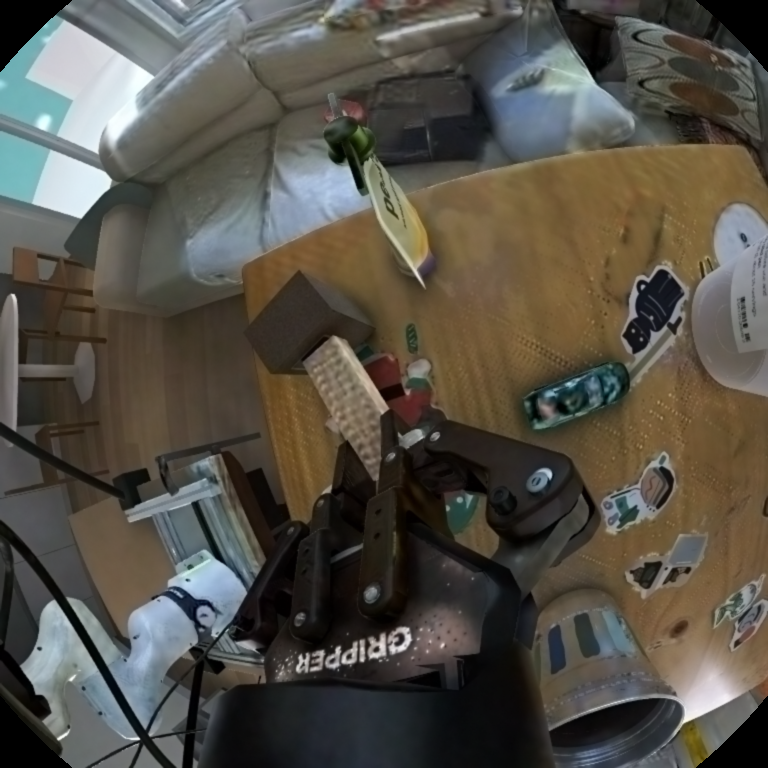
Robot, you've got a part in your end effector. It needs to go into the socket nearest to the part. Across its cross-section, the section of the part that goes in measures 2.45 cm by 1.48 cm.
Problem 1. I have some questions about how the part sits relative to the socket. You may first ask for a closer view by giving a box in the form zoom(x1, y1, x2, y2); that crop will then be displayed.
zoom(250, 240, 480, 470)
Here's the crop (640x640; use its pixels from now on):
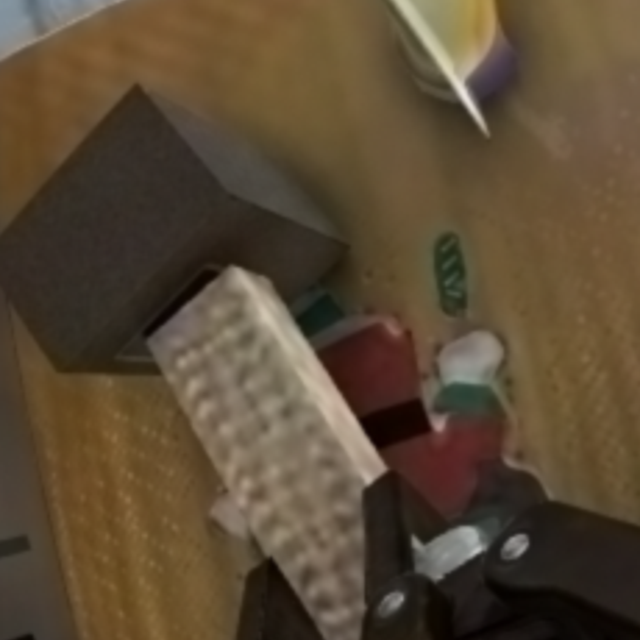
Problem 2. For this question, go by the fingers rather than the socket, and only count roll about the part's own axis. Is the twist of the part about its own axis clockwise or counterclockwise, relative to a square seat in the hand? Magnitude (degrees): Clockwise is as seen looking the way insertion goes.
2 degrees counterclockwise
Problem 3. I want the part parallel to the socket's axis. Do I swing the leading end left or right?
left
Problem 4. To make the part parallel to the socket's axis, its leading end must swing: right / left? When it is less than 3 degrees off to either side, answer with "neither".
left
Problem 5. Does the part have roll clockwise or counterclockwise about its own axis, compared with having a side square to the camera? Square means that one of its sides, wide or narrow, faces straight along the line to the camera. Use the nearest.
counterclockwise
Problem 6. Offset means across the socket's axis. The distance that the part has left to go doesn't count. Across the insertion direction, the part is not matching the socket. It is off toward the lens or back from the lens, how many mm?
Toward the lens, 12.2 mm.
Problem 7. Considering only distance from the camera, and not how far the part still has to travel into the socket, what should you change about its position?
Move it farther from the camera
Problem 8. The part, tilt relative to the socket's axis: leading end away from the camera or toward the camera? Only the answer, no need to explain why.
away
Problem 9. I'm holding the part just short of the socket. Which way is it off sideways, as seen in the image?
Right.
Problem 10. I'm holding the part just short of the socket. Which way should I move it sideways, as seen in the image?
Left.
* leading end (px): (206, 308)
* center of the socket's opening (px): (180, 315)
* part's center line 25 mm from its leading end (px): (266, 410)
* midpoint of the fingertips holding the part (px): (352, 557)
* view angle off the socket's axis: 68 degrees
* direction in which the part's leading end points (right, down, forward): [-0.52, -0.81, 0.27]
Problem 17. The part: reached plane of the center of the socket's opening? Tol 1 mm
no
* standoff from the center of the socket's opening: 7.1 mm
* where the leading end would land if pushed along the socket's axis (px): (186, 282)
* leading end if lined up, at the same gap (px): (199, 340)
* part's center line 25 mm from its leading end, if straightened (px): (280, 404)
